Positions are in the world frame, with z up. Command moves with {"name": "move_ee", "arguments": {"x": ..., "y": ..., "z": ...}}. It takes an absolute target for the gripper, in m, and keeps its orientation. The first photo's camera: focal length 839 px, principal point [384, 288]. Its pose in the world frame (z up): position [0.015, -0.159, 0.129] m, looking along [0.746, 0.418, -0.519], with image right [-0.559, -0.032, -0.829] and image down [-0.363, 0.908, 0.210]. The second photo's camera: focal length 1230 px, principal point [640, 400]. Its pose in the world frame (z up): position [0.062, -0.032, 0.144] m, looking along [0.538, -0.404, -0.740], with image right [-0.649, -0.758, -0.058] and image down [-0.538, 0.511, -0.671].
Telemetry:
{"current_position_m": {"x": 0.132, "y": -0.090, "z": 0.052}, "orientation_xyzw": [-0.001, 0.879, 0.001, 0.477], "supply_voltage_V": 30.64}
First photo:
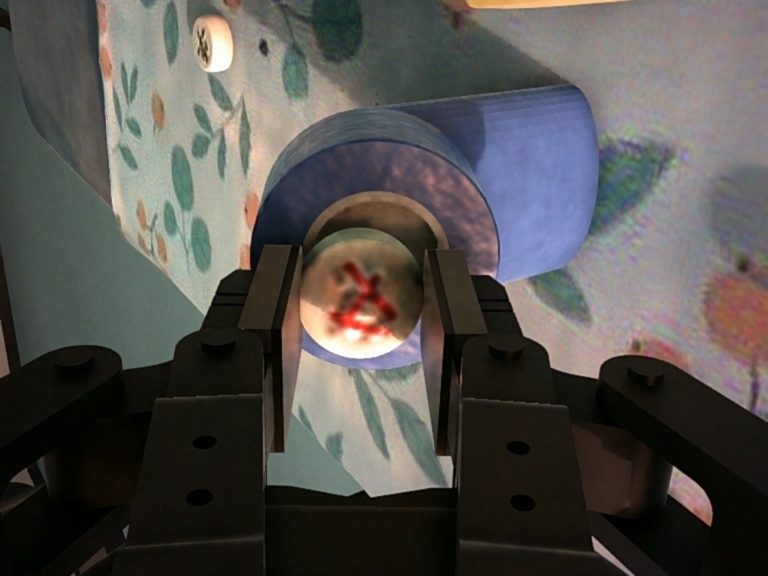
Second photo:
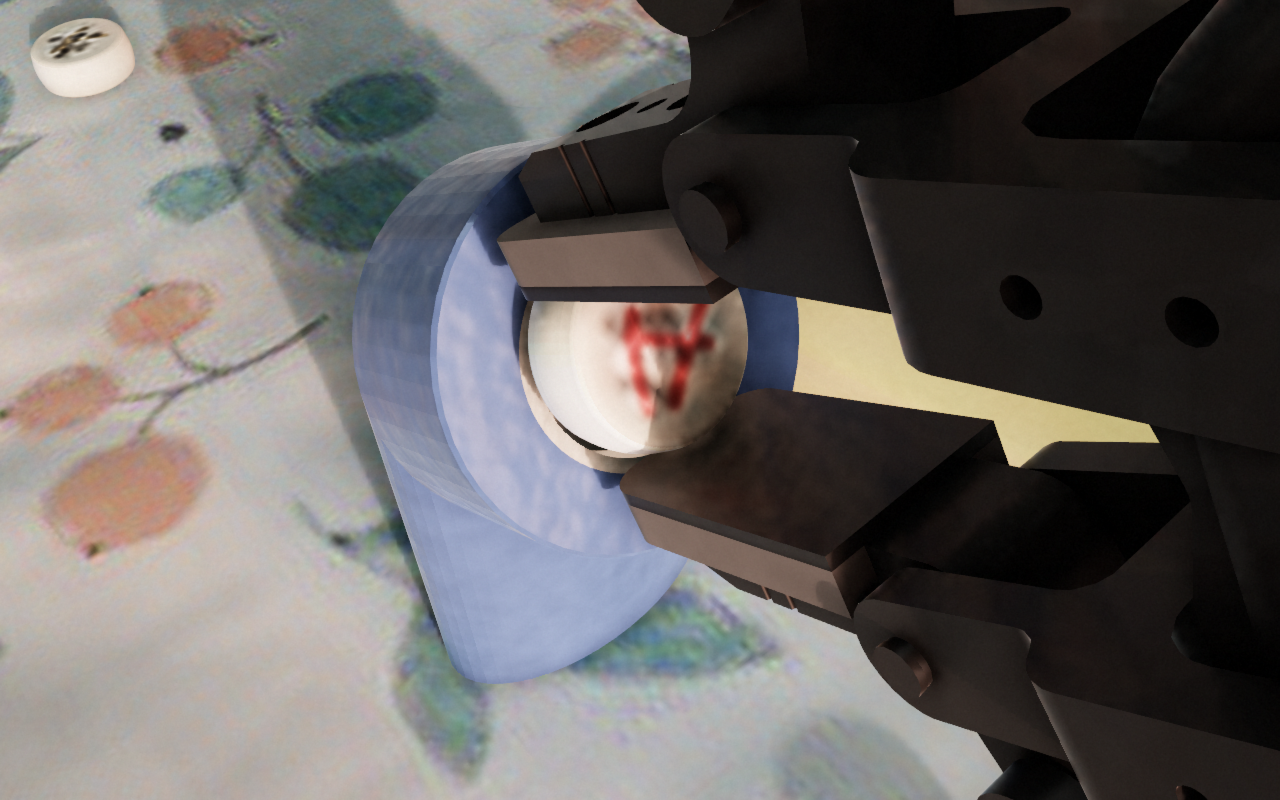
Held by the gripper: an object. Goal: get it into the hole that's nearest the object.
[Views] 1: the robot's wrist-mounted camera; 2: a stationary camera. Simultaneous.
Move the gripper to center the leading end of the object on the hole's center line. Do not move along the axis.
{"name": "move_ee", "arguments": {"x": 0.130, "y": -0.094, "z": 0.049}}
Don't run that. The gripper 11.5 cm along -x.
{"name": "move_ee", "arguments": {"x": 0.017, "y": -0.090, "z": 0.052}}
